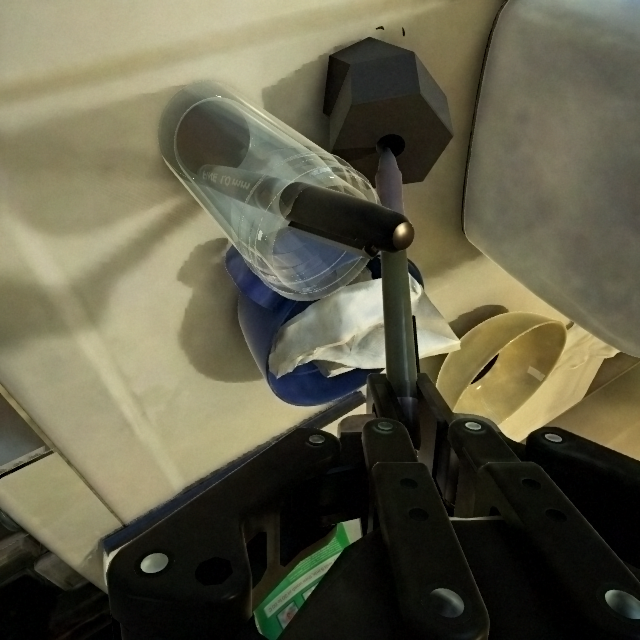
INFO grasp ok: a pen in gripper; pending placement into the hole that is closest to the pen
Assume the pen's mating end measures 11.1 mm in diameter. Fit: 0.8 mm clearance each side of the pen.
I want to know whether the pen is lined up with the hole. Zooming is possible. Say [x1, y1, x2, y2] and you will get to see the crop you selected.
[320, 100, 440, 220]
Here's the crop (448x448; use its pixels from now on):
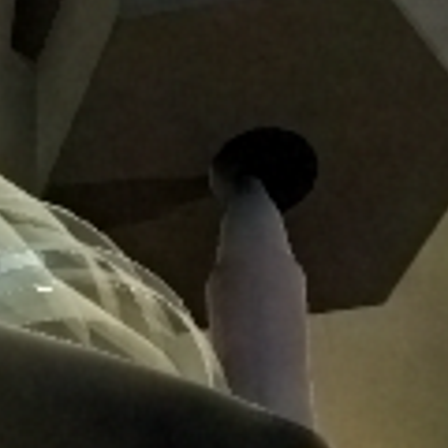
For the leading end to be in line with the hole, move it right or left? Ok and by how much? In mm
Right, 2 mm
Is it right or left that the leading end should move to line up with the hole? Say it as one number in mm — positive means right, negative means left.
2
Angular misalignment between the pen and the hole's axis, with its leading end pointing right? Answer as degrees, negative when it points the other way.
0.8
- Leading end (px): [248, 184]
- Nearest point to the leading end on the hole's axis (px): [264, 183]
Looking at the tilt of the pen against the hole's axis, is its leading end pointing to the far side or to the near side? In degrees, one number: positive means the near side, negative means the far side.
3.5
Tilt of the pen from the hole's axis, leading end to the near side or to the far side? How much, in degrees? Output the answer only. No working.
Near side, 3.5°
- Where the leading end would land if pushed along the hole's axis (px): [248, 174]
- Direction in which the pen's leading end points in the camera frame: [0.02, -0.89, 0.46]
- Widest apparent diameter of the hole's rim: 110 px
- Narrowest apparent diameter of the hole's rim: 87 px
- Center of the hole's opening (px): [263, 173]
